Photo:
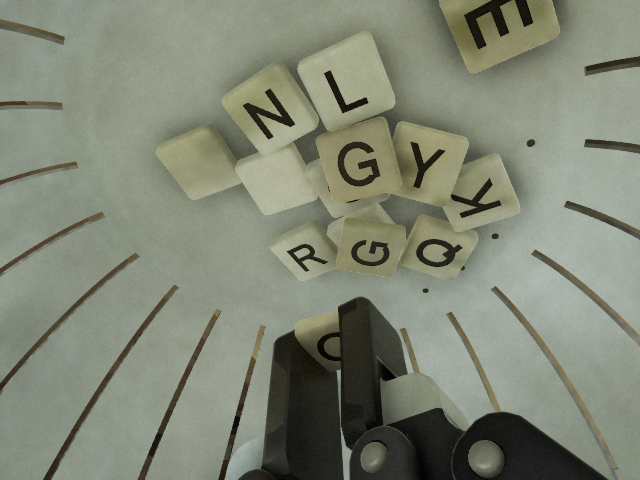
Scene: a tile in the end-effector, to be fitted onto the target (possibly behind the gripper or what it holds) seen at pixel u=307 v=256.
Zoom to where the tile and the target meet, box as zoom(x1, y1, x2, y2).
zoom(230, 150, 510, 430)
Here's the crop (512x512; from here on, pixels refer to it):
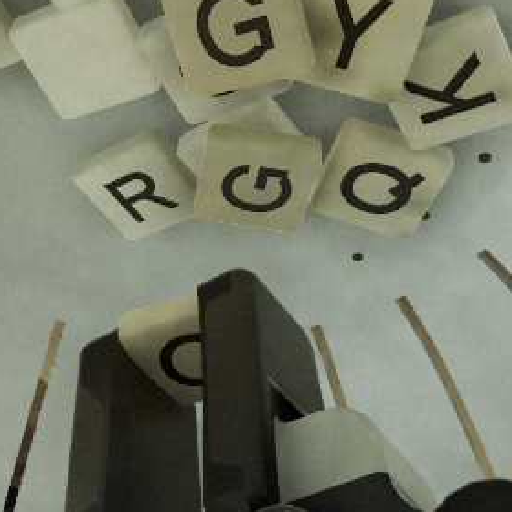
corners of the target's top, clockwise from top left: (68, 179), (154, 139), (213, 210), (129, 244)

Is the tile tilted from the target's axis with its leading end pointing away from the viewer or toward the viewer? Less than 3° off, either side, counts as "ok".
away
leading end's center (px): (197, 337)
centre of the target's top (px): (141, 195)

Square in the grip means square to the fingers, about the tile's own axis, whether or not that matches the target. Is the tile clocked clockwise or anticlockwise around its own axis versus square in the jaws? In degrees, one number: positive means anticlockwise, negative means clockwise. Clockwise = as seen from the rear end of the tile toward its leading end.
-13

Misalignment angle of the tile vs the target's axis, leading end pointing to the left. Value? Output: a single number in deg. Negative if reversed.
5

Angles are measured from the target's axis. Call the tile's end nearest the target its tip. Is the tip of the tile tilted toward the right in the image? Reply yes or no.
no

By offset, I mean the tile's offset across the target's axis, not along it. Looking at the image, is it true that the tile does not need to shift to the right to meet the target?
Yes

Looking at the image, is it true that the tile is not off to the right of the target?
No

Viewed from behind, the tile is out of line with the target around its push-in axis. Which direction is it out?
Clockwise

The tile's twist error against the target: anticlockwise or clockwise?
The twist error is clockwise.

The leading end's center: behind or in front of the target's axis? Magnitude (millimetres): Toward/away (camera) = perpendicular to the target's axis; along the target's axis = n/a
behind, 0.4 mm
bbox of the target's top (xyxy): [68, 139, 213, 244]
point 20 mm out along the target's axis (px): (125, 280)
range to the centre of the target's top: 14.3 cm
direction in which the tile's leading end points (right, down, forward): [0.00, -0.57, 0.82]

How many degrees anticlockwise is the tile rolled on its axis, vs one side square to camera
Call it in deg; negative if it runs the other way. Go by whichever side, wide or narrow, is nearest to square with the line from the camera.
19
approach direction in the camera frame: [0.11, -0.65, 0.75]
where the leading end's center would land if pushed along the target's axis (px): (209, 206)
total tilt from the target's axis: 9°
